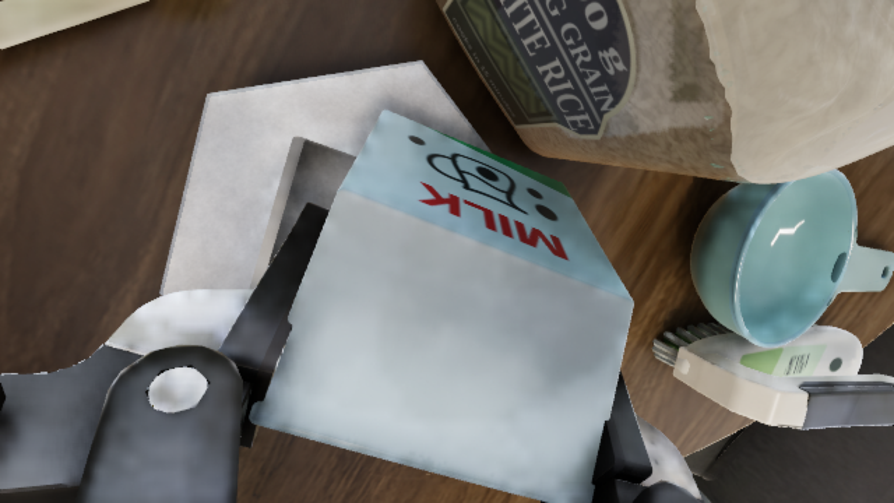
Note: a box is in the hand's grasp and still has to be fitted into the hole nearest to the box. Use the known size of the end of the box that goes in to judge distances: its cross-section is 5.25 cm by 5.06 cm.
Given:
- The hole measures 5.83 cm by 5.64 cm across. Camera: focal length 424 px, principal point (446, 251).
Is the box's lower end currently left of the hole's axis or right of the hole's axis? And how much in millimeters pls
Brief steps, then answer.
Leading end at (441, 224), hole at (360, 250)
Gap along the axis ≈ 17.1 mm
Pushed straight in, it lands at (431, 214)
Its miss has a component of 73.1 px right
Scale that way ≈ 3.07 px/mm
Offset = 73.1 / 3.07 = 23.8 mm
Final answer: 23.8 mm right
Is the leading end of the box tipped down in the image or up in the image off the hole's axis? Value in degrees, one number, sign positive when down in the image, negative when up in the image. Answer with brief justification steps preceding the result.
Leading end at (441, 224)
50 mm back along its center line: (436, 345)
If it were straight, that would be at (491, 279)
The difference has a component of 67.8 px down in the image
At about 5.03 px/mm, that's 67.8 / 5.03 = 13.5 mm
Its rear end leans asin(13.5 / 50) = 16° that way, so its leading end points up in the image
Final answer: -16
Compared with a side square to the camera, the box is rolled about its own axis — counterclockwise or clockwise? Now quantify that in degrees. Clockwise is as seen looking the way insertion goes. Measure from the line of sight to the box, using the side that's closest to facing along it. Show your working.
Across its leading end, its midline runs from (355, 192) to (520, 254)
Square to the camera, that would run from (351, 221) to (530, 228)
So it's rolled about 20° clockwise
Final answer: 20 deg clockwise
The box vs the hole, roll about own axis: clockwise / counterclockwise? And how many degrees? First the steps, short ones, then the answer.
Across its leading end, its midline runs from (355, 192) to (520, 254)
Matched to the hole, that would run from (354, 193) to (521, 253)
So it's rolled about 1° clockwise
Final answer: 1 deg clockwise
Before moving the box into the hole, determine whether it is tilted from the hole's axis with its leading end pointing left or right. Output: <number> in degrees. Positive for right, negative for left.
11
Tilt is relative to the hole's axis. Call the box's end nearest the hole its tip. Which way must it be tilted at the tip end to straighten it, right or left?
left
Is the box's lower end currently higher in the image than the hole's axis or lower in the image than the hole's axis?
higher
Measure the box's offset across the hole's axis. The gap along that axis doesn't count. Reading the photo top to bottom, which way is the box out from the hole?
Toward the top
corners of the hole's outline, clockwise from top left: (292, 134), (471, 197), (415, 347), (244, 306)
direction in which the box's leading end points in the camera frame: [0.01, -0.51, 0.86]
